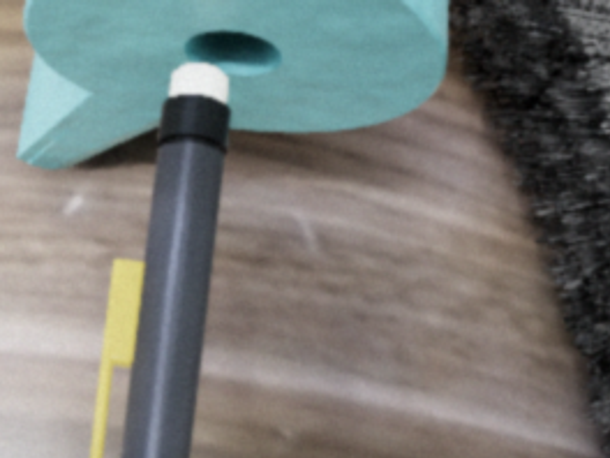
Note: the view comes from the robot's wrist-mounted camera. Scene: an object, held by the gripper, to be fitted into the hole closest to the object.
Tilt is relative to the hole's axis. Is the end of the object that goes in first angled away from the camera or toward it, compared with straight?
away
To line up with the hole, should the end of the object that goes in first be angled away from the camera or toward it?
toward
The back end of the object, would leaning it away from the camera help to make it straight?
Yes
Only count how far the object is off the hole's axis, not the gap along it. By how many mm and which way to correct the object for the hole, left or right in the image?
3.2 mm right
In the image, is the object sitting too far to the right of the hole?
No
